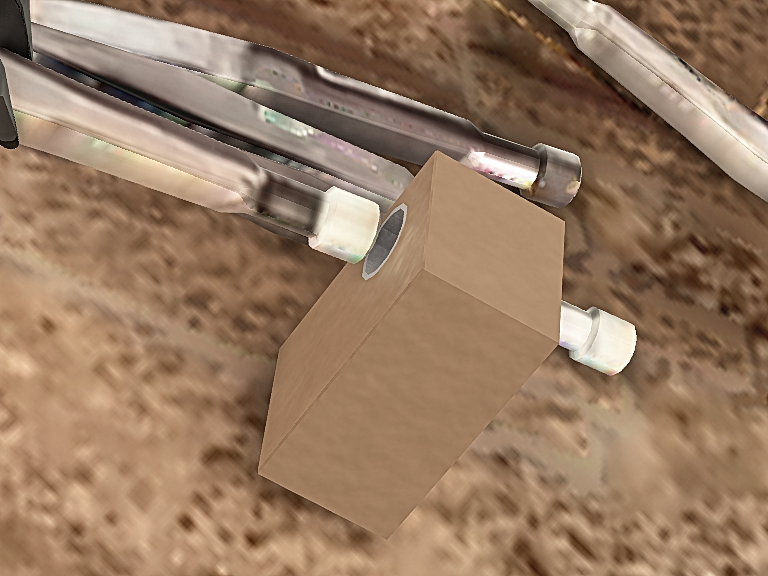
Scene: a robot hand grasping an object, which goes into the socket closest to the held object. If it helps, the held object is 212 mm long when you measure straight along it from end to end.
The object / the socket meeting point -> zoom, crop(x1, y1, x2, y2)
crop(190, 60, 480, 350)
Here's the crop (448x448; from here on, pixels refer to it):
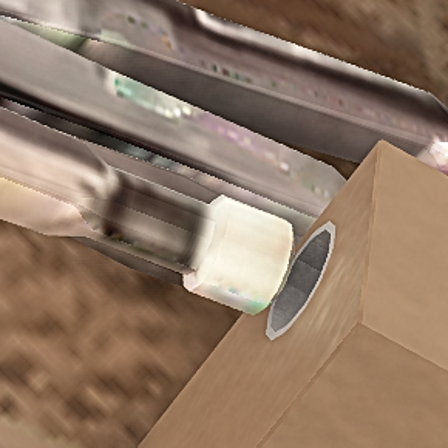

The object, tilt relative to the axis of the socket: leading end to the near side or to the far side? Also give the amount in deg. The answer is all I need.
Far side, 5 deg

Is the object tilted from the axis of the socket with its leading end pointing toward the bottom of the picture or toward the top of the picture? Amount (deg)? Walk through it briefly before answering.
Leading end at (277, 270)
50 mm back along its center line: (50, 183)
If it were straight, that would be at (60, 152)
The difference has a component of 31.6 px toward the bottom of the picture
At about 5.12 px/mm, that's 31.6 / 5.12 = 6.2 mm
Its tail end leans asin(6.2 / 50) = 7° that way, so its leading end points toward the top of the picture
Answer: Up, 7 deg

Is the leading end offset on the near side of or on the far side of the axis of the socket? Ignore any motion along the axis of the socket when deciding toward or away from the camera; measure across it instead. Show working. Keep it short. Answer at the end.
Leading end at (277, 270), socket at (300, 280)
Gap along the axis ≈ 2.1 mm
Pushed straight in, it lands at (286, 275)
Its miss has a component of 15.2 px to the far side
Scale that way ≈ 1.3 px/mm
Offset = 15.2 / 1.3 = 11.7 mm
Answer: Far side
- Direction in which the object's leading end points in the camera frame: [0.88, 0.33, 0.34]
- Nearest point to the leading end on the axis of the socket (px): (291, 275)
